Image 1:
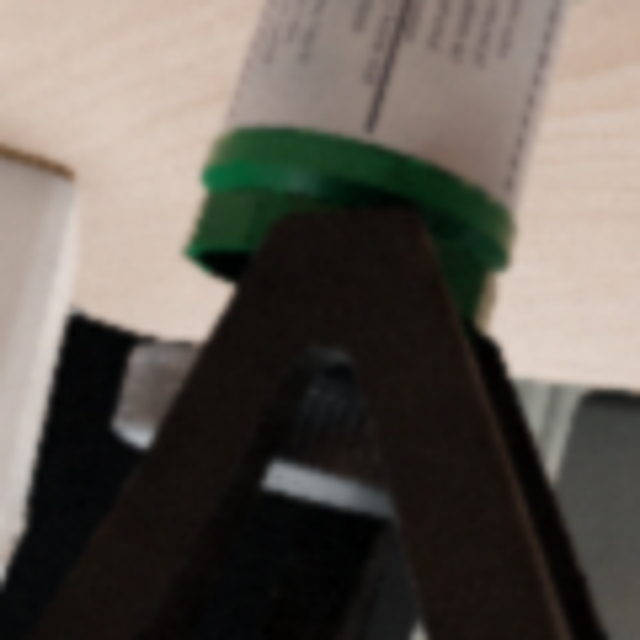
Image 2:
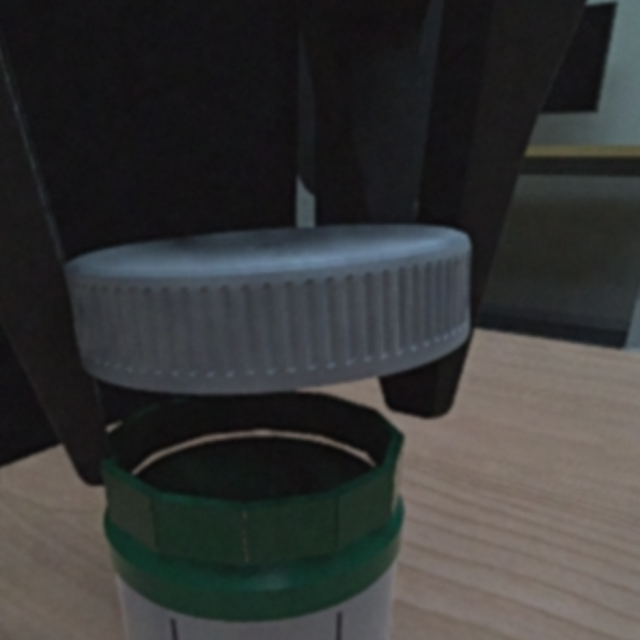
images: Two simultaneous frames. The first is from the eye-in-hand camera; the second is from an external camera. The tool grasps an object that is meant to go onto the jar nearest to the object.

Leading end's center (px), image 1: (308, 402)
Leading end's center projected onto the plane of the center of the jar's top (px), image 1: (336, 302)
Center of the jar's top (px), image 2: (255, 435)
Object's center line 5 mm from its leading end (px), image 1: (296, 444)
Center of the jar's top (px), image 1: (333, 297)
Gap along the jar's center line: 11.9 mm
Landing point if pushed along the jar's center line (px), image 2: (278, 433)
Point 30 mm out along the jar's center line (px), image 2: (244, 145)
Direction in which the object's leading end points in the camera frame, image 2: [0.06, 0.90, 0.43]

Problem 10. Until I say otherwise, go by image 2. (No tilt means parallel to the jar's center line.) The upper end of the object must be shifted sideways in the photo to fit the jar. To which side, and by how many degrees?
Right, 4°

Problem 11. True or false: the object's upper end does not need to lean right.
false
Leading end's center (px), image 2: (276, 333)

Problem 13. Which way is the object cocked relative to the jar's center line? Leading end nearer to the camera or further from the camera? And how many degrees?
1° nearer
